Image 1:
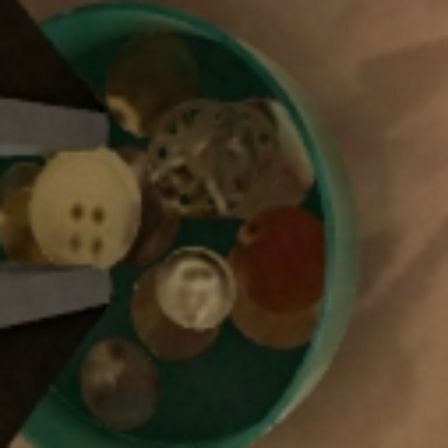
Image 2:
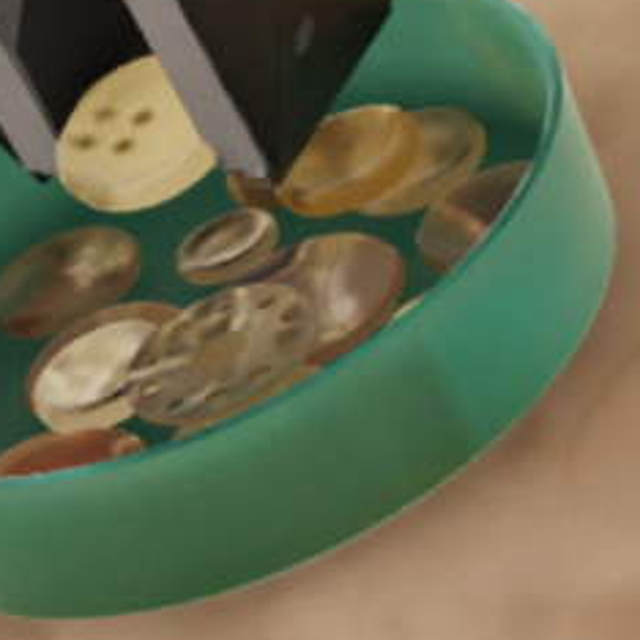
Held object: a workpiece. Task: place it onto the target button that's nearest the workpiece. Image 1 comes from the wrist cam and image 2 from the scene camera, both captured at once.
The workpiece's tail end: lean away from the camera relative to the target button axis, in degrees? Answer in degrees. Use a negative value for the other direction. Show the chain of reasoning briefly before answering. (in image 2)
If it were straight, the workpiece would be seen about 61° from end-on
It's seen about 52° from end-on
Its tail end leans 61 - 52 = 9° closer to the camera, so its leading end points farther from the camera
Answer: -9
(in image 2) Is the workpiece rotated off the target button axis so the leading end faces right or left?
right
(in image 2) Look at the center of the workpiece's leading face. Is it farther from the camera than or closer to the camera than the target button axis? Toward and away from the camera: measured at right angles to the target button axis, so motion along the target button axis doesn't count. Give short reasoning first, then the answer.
Image 2: leading end at (156, 145), target button at (297, 297)
Image 1: leading end at (89, 209), target button at (124, 207)
Let g be the gap along the axis, d the offset away from image 2's camera, and s the offset to the right in image 2
s ≈ -6.0 mm
In image 2 it looks 19.7 mm out along the axis: 0.86 g + 0.51 d = 19.7
In image 1 it looks 0.0 mm across the axis (down is positive): 0.67 d - 0.74 s = 0.0
Solving: g = 26.8 mm, d = -6.6 mm
Answer: closer
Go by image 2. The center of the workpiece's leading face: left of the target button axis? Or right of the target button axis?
left
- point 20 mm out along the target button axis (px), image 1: (66, 210)
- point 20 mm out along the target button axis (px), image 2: (223, 144)
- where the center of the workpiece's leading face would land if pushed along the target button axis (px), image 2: (259, 353)
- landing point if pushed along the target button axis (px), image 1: (166, 204)
